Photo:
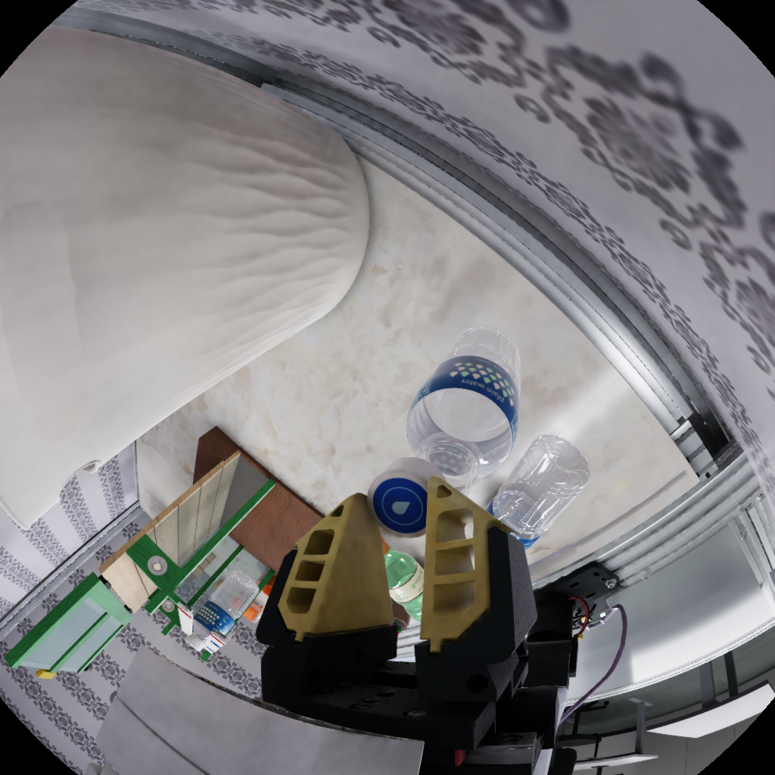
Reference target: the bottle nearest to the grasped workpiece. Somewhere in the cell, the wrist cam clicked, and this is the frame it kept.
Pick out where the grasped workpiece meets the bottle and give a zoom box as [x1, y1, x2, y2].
[340, 370, 520, 550]
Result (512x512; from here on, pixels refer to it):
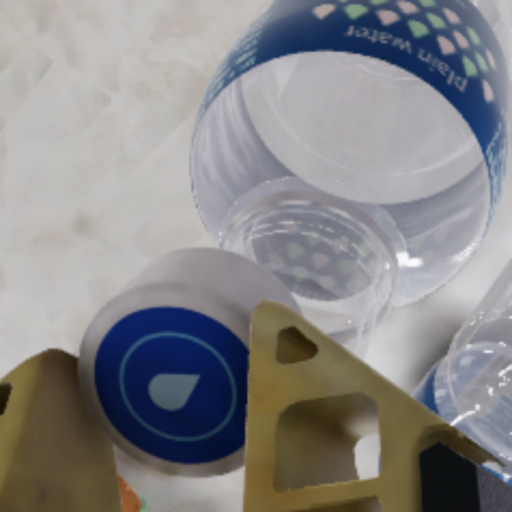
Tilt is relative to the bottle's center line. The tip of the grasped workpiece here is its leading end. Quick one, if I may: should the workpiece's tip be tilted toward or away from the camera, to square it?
Toward
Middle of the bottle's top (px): (285, 331)
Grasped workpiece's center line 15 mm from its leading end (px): (177, 387)
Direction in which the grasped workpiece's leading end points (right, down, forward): [0.36, -0.13, 0.92]
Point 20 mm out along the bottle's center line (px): (250, 421)
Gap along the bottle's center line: 0.0080 m
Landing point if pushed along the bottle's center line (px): (225, 310)
